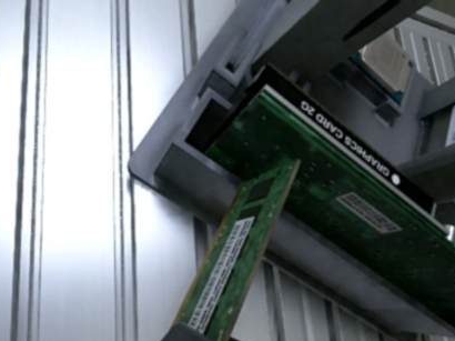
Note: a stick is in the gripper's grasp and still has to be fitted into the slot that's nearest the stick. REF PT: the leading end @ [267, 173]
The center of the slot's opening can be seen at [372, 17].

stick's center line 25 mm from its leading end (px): [239, 234]
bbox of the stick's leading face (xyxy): [240, 158, 301, 185]
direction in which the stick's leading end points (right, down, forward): [0.41, -0.82, 0.41]
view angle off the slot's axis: 31°
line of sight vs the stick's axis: 56°
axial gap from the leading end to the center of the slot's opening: 92.0 mm
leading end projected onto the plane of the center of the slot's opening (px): [340, 18]
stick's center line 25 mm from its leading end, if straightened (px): [238, 234]
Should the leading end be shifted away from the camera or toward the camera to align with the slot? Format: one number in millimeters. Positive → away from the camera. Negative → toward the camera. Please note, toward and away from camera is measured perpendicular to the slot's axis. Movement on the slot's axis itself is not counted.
-4.5
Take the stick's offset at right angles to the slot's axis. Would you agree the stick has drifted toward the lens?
No
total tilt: 2°
